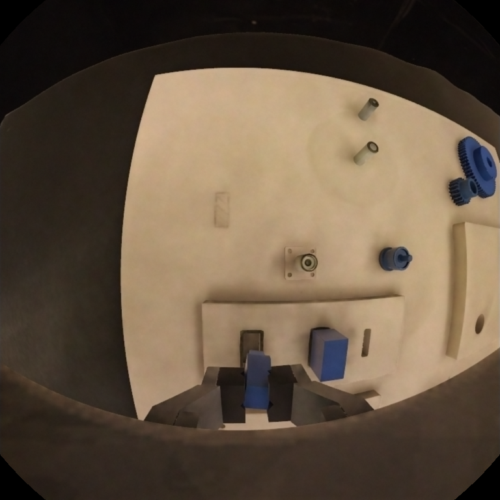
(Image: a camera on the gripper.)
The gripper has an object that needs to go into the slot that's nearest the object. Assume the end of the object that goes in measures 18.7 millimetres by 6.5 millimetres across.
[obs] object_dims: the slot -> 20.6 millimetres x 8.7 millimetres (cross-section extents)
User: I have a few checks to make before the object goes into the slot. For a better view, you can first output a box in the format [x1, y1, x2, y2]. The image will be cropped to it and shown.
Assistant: [200, 320, 330, 450]
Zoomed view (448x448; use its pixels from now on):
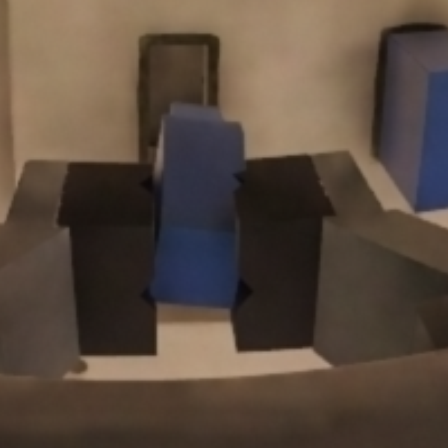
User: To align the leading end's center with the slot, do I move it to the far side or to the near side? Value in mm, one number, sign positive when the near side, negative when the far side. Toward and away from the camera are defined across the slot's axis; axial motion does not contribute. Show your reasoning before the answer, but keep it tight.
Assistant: Leading end at [185, 166], slot at [178, 109]
Gap along the axis ≈ 11.7 mm
Pushed straight in, it lands at [182, 132]
Its miss has a component of 23.3 px to the far side
Scale that way ≈ 6.05 px/mm
Offset = 23.3 / 6.05 = 3.9 mm
So: 3.9
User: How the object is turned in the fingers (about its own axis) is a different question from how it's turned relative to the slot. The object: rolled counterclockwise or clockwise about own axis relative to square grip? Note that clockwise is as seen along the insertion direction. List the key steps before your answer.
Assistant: Across its leading end, its midline runs from [161, 164] to [210, 169]
Square in the fingers, that would run from [161, 167] to [210, 165]
So it's rolled about 9° clockwise
So: Clockwise
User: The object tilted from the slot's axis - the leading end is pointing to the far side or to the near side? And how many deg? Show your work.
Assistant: Leading end at [185, 166]
20 mm back along its center line: [194, 239]
If it were straight, that would be at [194, 243]
The difference has a component of 4.6 px to the near side
At about 7.27 px/mm, that's 4.6 / 7.27 = 0.6 mm
Its rear end leans asin(0.6 / 20) = 2° that way, so its leading end points to the far side
So: 2° to the far side
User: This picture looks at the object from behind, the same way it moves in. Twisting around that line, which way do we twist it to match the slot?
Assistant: Counterclockwise.
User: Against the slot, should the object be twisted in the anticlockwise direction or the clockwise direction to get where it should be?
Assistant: anticlockwise
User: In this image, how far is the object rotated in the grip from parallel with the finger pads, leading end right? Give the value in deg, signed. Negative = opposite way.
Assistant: 0
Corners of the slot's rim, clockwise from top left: [148, 44], [209, 44], [206, 169], [148, 170]
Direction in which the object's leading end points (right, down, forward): [-0.03, 0.10, 0.99]
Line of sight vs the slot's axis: 22°
